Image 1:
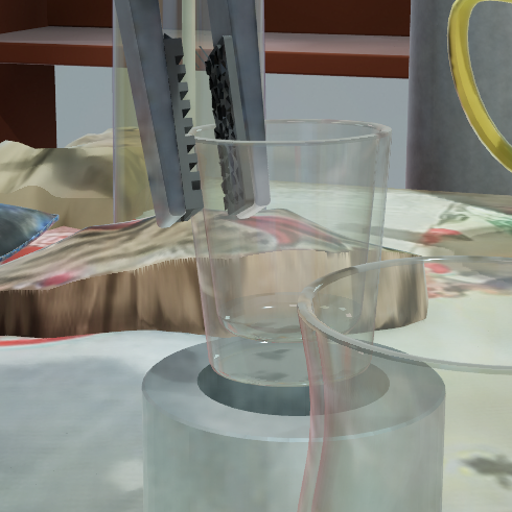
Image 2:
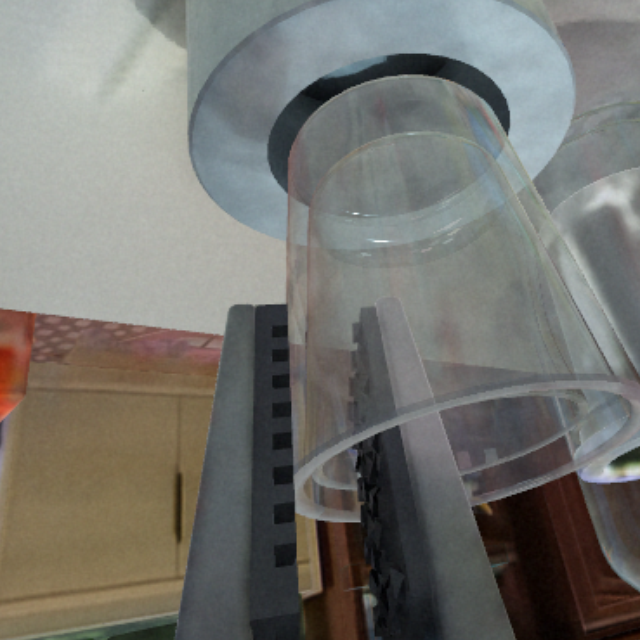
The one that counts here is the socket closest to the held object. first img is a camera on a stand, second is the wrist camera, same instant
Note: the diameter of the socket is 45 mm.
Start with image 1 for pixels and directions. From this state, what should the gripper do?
Swing the held object's tail end 3 degrees toward the camera, pivoting on its leading end. Move the held object 1 mm right and 2 mm toward the camera. Then push it straight in.
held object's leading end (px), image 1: [290, 364]
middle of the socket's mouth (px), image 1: [293, 379]
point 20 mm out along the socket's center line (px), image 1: [293, 297]
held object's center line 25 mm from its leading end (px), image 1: [288, 260]
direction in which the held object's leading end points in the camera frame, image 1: [0.02, 0.99, 0.15]
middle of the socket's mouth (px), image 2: [392, 147]
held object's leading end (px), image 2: [396, 153]
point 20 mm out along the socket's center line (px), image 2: [414, 237]
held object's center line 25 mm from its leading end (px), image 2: [424, 268]
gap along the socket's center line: 3 mm
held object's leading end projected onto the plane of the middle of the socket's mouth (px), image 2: [392, 141]
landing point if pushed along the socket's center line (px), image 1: [290, 377]
